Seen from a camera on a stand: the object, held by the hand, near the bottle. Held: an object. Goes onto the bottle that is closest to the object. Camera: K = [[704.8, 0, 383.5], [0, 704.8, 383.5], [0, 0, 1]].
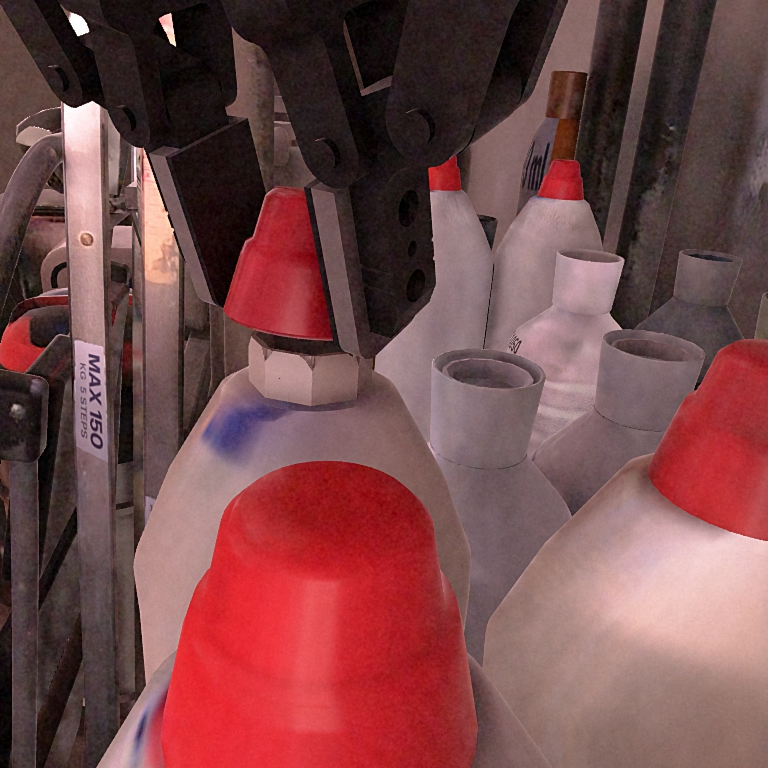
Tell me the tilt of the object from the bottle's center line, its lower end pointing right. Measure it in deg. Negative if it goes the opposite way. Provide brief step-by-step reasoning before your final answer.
Lower end at [302, 320]
10 mm back along its center line: [307, 276]
If it were straight, that would be at [303, 276]
The difference has a component of 3.4 px right
At about 4.58 px/mm, that's 3.4 / 4.58 = 0.7 mm
Its top leans asin(0.7 / 10) = 4° that way, so its lower end points left
So: -4
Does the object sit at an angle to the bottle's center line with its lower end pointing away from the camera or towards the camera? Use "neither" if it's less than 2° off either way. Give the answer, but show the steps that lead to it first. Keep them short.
If it were straight, the object would be seen about 72° from end-on
It's seen about 77° from end-on
Its top leans 77 - 72 = 5° away from the camera, so its lower end points towards the camera
So: Towards
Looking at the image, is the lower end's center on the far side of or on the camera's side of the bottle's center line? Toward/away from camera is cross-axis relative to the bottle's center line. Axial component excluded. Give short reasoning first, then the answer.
Lower end at [302, 320], bottle at [312, 335]
Gap along the axis ≈ 4.5 mm
Pushed straight on, it lands at [302, 339]
Its miss has a component of 4.3 px towards the camera
Scale that way ≈ 1.42 px/mm
Offset = 4.3 / 1.42 = 3.0 mm
So: Camera's side
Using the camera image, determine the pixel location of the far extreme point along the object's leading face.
[303, 303]
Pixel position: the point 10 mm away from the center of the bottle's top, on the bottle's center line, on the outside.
[313, 293]
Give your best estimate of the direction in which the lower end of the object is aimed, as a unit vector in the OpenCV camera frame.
[-0.13, 0.94, 0.30]
